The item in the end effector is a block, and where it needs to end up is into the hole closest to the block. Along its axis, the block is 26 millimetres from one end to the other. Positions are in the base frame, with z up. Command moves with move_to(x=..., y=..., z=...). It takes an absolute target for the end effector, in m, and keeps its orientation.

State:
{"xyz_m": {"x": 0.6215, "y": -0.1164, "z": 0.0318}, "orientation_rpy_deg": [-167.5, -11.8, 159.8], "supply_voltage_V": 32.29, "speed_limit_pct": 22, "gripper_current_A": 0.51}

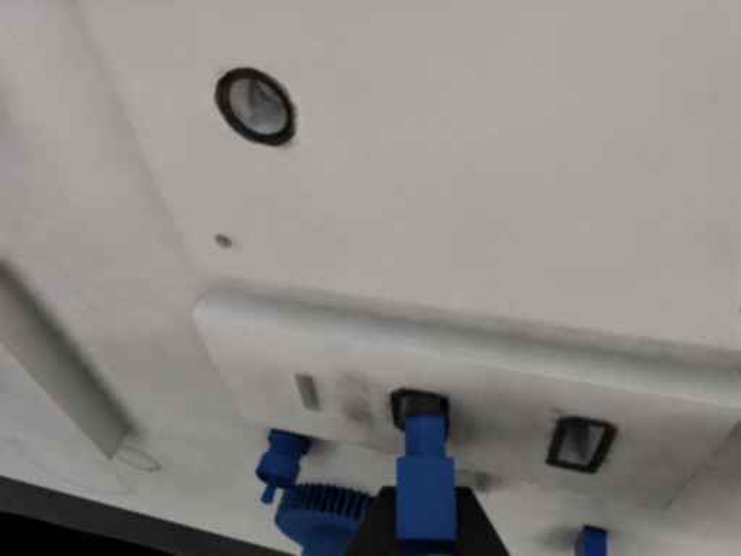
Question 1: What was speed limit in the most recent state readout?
22%

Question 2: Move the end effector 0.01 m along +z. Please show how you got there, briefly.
Now at {"x": 0.6215, "y": -0.1164, "z": 0.0318}
Move by {"x": 0.0000, "y": 0.0000, "z": 0.0100}
x: 0.6215 + 0.0000 = 0.6215
y: -0.1164 + 0.0000 = -0.1164
z: 0.0318 + 0.0100 = 0.0418
Answer: move_to(x=0.6215, y=-0.1164, z=0.0418)

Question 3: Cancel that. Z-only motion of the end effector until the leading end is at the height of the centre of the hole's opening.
move_to(x=0.6215, y=-0.1164, z=0.0287)
